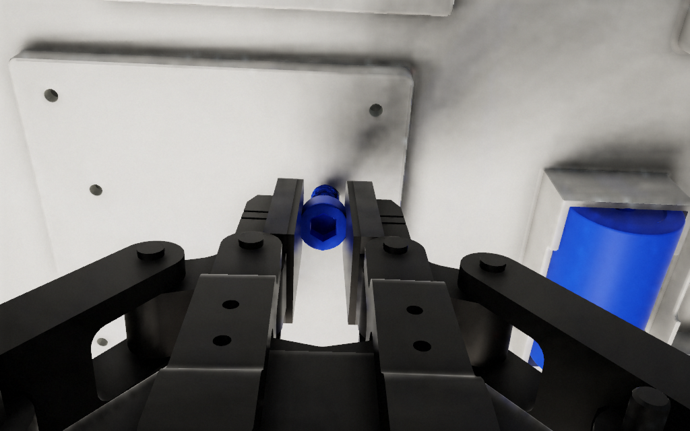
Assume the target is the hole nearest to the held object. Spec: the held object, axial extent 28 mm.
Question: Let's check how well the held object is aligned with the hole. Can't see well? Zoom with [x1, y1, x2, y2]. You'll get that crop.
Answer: [250, 120, 410, 280]
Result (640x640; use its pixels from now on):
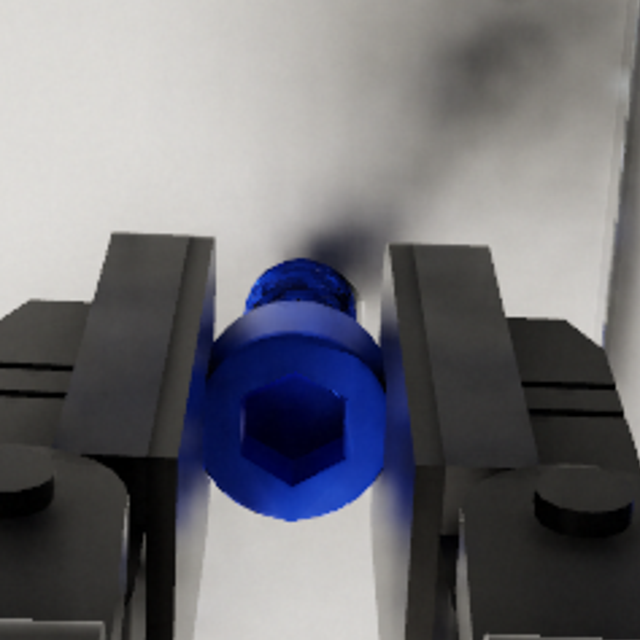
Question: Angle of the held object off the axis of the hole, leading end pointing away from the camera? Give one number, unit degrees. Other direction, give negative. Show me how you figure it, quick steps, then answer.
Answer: If it were straight, the held object would be seen about 29° from end-on
It's seen about 16° from end-on
Its back end leans 29 - 16 = 13° towards the camera, so its leading end points away from the camera
Answer: +13
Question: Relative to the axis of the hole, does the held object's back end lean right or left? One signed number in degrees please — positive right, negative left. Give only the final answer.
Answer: 0
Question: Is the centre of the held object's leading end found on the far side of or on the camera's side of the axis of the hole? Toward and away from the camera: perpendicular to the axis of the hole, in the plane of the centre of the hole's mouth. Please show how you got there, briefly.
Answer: Leading end at (300, 309), hole at (304, 316)
Gap along the axis ≈ 3.1 mm
Pushed straight in, it lands at (301, 290)
Its miss has a component of 25.6 px towards the camera
Scale that way ≈ 11.52 px/mm
Offset = 25.6 / 11.52 = 2.2 mm
Answer: Camera's side
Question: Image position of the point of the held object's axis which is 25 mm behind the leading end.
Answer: (294, 413)
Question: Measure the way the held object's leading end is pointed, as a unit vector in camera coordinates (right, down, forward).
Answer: [-0.01, -0.30, 0.95]
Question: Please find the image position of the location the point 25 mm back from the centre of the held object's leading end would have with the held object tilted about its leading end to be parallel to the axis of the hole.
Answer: (290, 492)
